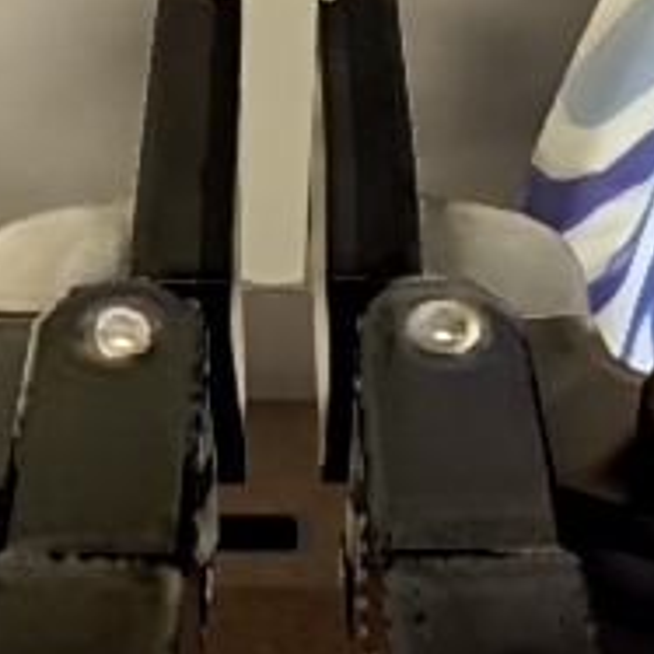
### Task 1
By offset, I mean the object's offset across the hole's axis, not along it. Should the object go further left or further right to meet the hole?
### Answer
left

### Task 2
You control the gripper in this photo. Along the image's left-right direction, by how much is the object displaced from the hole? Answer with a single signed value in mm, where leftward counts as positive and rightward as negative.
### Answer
-2 mm

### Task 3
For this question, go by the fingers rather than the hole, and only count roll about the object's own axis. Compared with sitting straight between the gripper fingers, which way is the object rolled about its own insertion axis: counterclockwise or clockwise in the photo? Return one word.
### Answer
clockwise

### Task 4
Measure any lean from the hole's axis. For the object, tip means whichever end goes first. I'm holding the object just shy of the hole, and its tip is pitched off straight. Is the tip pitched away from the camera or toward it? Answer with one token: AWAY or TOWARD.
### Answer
AWAY

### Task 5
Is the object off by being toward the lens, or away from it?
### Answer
Toward the lens, 4 mm.

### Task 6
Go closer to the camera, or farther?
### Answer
Farther.

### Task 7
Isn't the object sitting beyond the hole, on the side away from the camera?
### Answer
No

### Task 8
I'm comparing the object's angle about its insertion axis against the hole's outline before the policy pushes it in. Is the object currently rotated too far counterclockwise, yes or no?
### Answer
No.

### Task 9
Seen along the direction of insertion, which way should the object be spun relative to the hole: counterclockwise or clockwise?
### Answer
It should be spun counterclockwise.

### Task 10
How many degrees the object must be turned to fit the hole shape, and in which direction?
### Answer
5.9° counterclockwise
